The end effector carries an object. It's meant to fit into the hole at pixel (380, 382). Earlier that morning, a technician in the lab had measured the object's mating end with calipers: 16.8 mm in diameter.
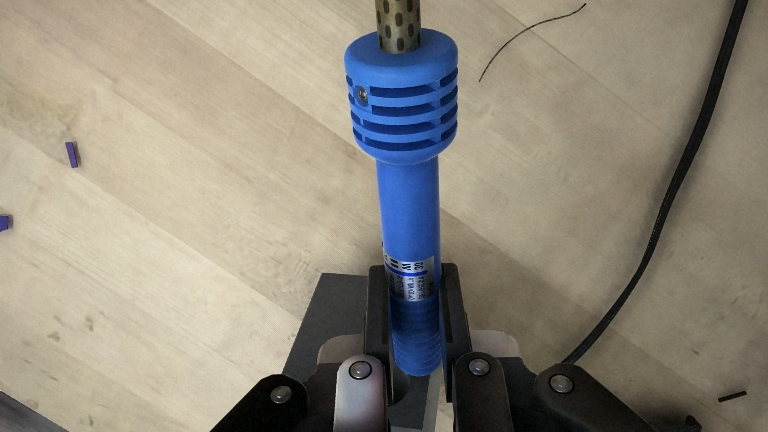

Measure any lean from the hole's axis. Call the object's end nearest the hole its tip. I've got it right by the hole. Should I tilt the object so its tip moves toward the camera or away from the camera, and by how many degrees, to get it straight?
Tip toward the camera, 2°
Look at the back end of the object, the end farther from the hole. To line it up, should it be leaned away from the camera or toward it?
Away
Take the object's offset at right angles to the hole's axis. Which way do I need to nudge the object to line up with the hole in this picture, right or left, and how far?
Left, 14.4 mm
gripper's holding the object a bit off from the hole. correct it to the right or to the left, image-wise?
to the left
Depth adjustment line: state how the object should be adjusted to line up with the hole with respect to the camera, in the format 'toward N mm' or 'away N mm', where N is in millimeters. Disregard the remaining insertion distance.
away 2.4 mm
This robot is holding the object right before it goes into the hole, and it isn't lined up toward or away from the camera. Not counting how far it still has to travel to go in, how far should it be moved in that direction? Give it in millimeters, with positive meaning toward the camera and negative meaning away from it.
-2.4 mm
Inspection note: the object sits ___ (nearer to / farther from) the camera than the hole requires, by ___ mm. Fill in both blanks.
Nearer to, 2.4 mm
